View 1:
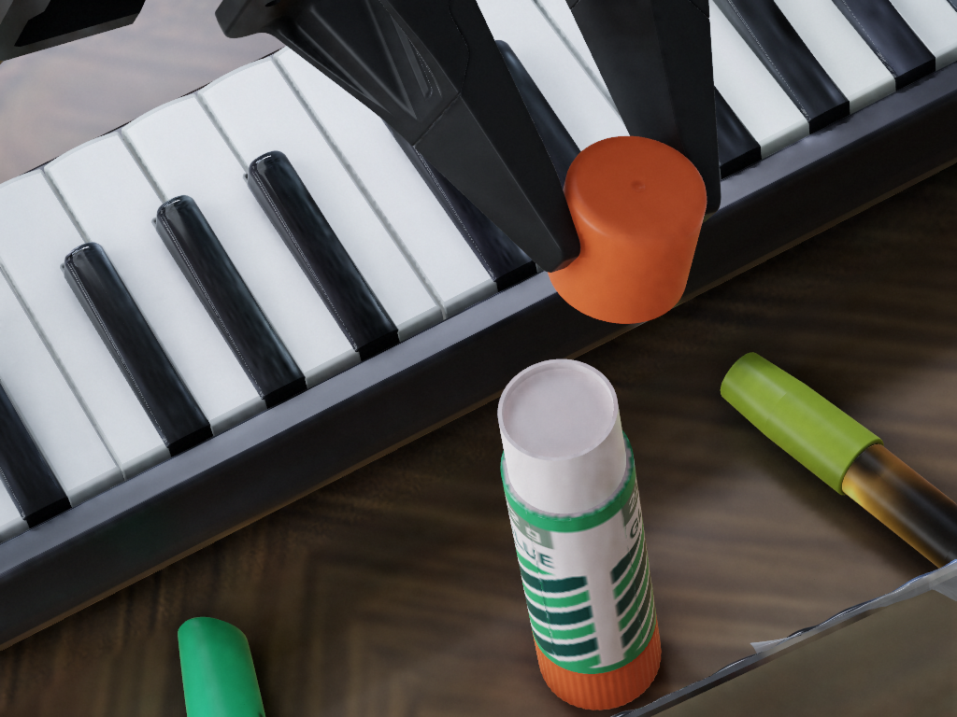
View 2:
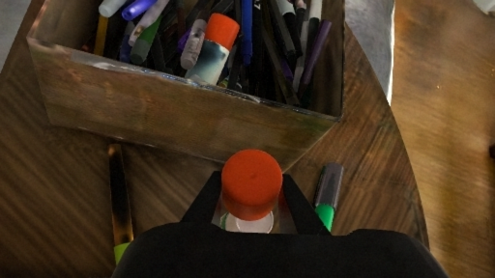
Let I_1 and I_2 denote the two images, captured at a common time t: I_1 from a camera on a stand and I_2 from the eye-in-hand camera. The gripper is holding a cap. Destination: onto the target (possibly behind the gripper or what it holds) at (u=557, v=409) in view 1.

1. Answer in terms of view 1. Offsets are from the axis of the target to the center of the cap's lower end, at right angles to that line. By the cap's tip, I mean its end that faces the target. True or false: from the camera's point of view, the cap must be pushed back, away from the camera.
False
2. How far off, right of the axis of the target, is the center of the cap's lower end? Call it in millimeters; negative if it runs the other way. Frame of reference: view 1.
14.8
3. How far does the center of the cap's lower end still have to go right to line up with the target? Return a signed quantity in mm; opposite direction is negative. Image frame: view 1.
-14.8
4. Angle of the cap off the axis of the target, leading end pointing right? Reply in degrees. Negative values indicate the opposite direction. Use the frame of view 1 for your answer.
-15
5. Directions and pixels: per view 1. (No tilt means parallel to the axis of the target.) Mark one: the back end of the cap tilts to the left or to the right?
right
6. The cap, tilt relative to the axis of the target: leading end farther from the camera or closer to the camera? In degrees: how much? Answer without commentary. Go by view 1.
4° closer
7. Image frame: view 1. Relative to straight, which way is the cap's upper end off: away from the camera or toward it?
Its upper end is off away from the camera.
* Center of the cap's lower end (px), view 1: [616, 269]
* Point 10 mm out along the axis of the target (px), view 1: [552, 380]
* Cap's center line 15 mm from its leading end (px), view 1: [630, 215]
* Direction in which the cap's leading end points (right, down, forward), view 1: [-0.14, 0.62, 0.77]
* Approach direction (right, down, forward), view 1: [0.11, 0.55, 0.83]
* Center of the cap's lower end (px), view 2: [249, 193]
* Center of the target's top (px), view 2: [254, 218]
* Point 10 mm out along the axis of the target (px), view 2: [260, 214]
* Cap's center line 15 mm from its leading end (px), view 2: [251, 182]
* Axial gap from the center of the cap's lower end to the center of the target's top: 37.1 mm
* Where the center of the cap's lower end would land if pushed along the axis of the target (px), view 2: [229, 212]
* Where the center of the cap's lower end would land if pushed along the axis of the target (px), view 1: [632, 380]
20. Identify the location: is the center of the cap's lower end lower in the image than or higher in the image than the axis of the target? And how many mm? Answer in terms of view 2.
2.4 mm higher
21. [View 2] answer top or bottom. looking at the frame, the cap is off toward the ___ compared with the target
top
